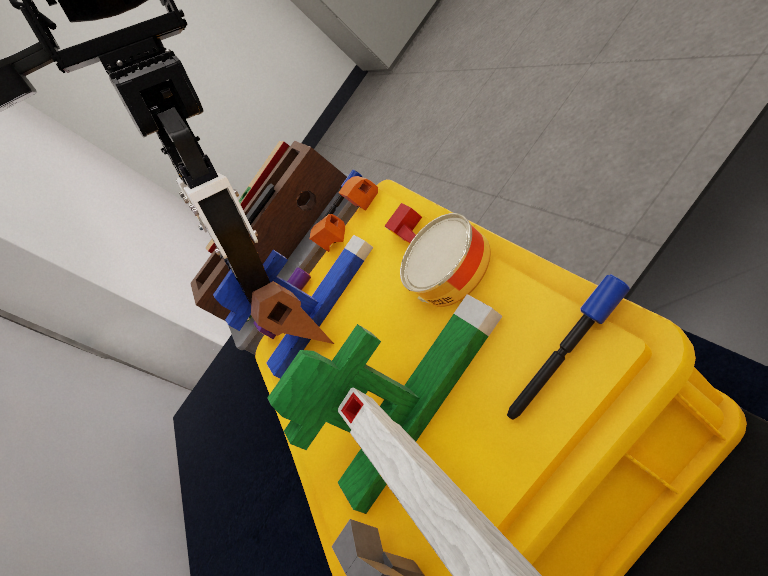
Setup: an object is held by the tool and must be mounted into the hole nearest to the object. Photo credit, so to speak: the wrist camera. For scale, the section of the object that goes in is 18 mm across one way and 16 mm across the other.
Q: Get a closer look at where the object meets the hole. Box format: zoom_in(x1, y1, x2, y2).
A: zoom_in(240, 280, 440, 480)
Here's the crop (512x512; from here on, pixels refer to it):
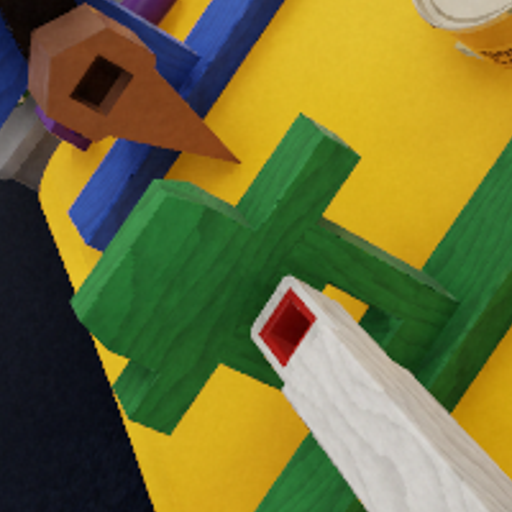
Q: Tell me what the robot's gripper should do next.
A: Tilt the object's tail end 4° right and 7° down in the image, pivoting on its leading end. Shift the object 1 mm left. Then guide it straight in.
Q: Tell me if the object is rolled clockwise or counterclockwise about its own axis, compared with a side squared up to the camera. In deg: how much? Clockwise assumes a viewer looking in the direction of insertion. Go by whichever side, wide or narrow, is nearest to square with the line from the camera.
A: 18° counterclockwise
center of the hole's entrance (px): (102, 85)
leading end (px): (288, 311)
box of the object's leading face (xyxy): [249, 273, 326, 349]
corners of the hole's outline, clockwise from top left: (97, 54), (134, 75), (106, 117), (68, 97)
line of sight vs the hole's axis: 25°
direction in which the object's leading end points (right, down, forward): [-0.37, -0.19, 0.91]
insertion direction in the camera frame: [-0.44, -0.29, 0.85]
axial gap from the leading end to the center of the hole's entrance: 174 mm
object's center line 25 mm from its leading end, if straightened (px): (329, 361)
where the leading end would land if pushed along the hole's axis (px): (103, 85)
